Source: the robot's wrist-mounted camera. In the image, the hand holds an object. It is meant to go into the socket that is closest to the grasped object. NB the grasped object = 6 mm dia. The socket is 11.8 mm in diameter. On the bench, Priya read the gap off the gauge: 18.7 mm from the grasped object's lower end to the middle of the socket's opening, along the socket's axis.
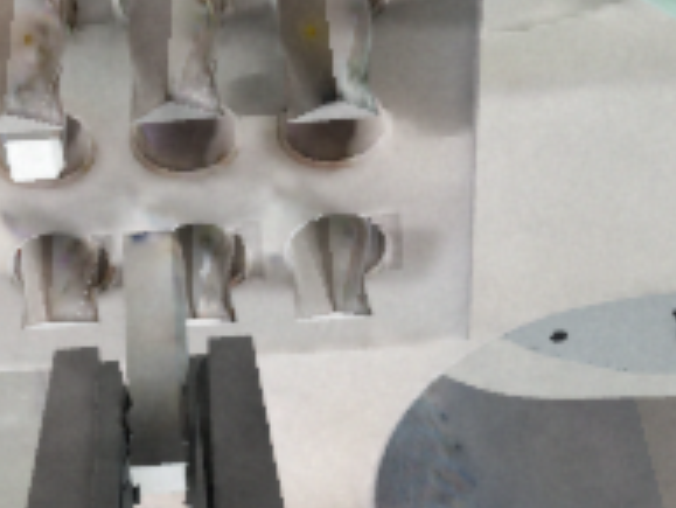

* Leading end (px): (153, 247)
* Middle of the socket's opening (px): (186, 139)
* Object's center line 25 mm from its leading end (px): (162, 463)
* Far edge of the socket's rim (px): (186, 177)
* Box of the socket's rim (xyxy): [134, 100, 237, 176]
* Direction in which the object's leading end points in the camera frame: [-0.02, -0.75, 0.66]
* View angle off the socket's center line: 43 deg
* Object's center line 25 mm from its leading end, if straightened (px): (155, 439)
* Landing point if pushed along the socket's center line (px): (152, 126)
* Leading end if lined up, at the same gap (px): (189, 259)
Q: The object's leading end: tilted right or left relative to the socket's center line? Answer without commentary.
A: Left
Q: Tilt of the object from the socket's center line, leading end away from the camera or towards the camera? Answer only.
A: Towards
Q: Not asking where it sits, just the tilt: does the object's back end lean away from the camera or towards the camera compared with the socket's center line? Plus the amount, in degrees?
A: Away, 10 deg
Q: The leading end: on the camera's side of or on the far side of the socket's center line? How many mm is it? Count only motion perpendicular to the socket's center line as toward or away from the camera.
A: Camera's side, 2.0 mm
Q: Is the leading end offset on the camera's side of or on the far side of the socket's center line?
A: Camera's side
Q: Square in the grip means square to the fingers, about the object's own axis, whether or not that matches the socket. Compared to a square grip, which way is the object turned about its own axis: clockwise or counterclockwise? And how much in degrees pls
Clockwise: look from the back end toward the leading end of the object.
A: 0 deg
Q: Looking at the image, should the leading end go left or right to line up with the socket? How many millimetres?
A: Right, 3.8 mm
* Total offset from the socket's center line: 4.3 mm
